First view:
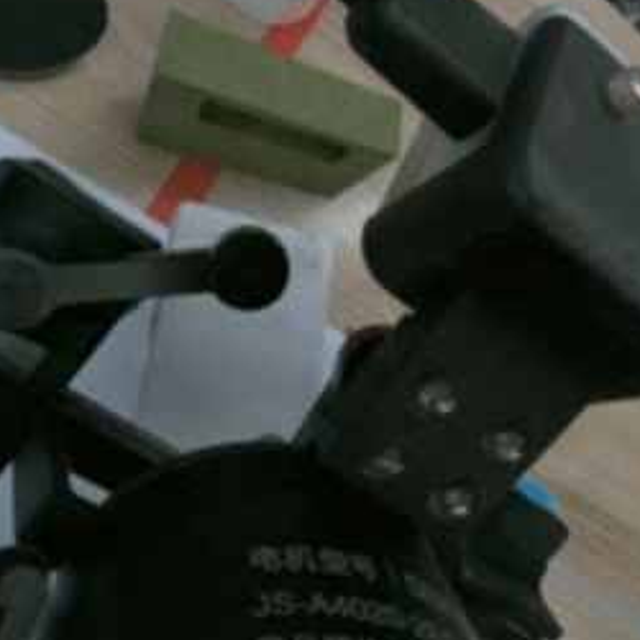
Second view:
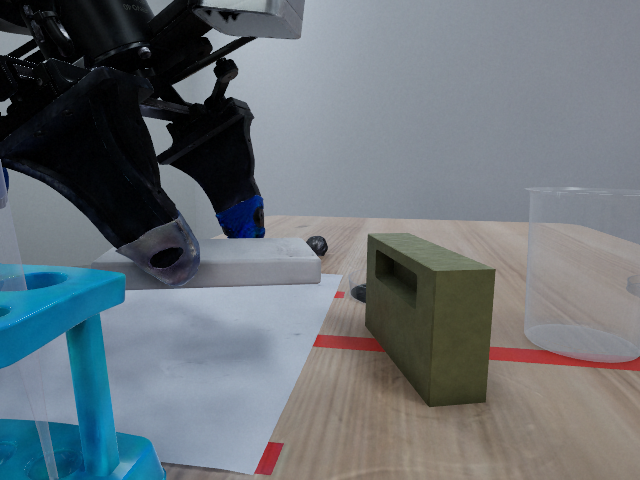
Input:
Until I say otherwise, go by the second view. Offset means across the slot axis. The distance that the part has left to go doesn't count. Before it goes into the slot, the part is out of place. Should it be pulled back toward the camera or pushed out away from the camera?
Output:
Pulled back

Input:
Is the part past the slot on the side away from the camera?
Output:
Yes

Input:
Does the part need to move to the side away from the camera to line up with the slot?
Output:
No

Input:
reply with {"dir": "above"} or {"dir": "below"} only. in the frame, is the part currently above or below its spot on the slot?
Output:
{"dir": "above"}

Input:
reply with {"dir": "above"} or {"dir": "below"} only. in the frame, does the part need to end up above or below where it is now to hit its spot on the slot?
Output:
{"dir": "below"}

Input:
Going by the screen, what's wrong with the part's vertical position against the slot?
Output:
It's high
